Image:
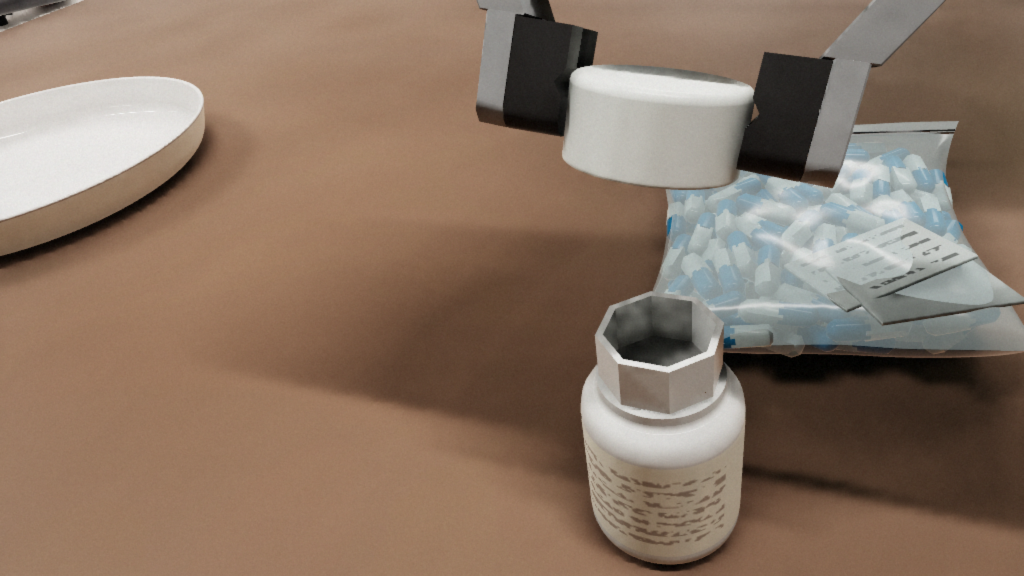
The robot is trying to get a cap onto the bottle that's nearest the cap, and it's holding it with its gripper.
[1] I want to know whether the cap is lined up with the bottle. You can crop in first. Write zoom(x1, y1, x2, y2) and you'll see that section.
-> zoom(440, 10, 860, 430)
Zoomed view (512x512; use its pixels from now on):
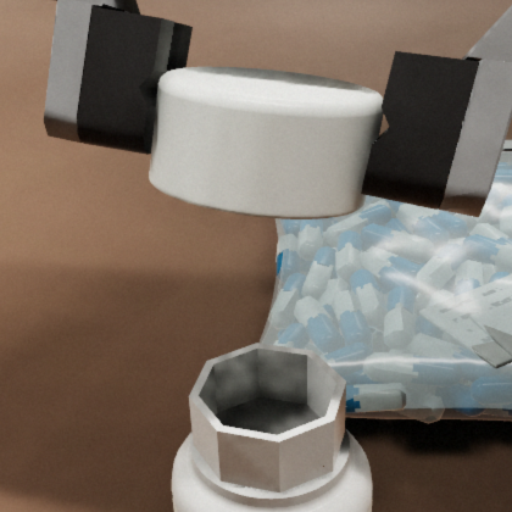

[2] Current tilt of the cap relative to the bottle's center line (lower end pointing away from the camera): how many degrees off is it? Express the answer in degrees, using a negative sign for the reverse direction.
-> -13

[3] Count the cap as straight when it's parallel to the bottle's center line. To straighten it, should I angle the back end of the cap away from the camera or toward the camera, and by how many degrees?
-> Toward the camera, 13 degrees

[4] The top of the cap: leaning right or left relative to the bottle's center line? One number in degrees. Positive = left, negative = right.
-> -10

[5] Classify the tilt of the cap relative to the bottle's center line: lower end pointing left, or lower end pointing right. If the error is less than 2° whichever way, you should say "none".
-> Left

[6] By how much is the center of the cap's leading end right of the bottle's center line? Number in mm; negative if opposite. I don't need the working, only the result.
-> -1

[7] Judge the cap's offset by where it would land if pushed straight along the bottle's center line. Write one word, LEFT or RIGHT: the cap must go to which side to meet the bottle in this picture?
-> RIGHT

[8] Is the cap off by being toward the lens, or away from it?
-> Away from the lens, 3 mm.

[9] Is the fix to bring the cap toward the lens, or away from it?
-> Toward the lens, 3 mm.

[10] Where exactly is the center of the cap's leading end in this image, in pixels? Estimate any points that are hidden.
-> (255, 188)

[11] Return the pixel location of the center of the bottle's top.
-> (266, 389)

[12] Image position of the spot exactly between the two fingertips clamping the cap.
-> (254, 179)

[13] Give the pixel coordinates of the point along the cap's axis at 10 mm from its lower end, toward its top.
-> (266, 115)

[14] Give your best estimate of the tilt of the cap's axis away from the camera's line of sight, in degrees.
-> 76°

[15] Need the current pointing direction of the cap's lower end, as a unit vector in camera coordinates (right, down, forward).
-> [-0.07, 0.91, 0.41]

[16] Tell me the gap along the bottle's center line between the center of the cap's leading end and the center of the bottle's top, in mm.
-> 33 mm

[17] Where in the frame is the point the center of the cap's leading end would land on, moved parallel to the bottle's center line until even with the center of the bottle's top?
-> (261, 375)
